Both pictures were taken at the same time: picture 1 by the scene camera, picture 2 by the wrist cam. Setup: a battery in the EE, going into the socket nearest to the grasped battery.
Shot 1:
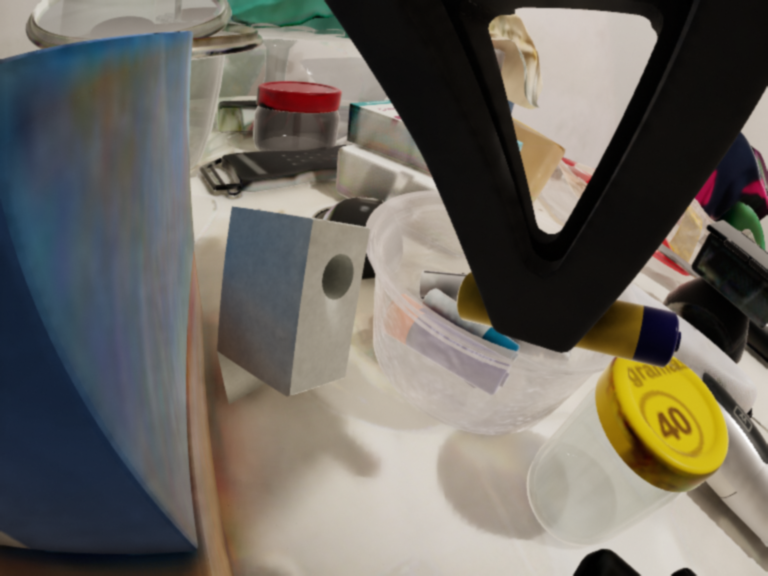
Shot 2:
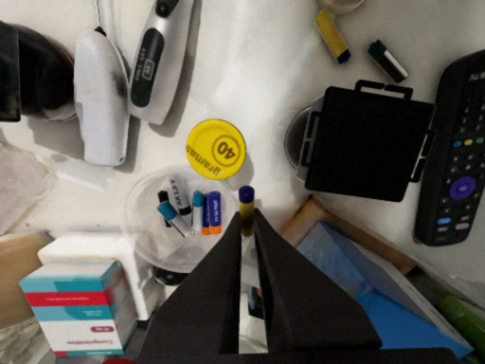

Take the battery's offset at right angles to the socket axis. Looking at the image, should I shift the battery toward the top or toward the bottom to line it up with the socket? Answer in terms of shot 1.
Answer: Shift it toward the bottom of the image.

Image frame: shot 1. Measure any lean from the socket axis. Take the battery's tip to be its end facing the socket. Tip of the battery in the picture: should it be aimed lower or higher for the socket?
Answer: higher

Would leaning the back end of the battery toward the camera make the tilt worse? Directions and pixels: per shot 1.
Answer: Yes

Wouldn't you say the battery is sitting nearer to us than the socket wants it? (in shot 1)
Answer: No

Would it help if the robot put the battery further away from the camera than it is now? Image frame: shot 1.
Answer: No
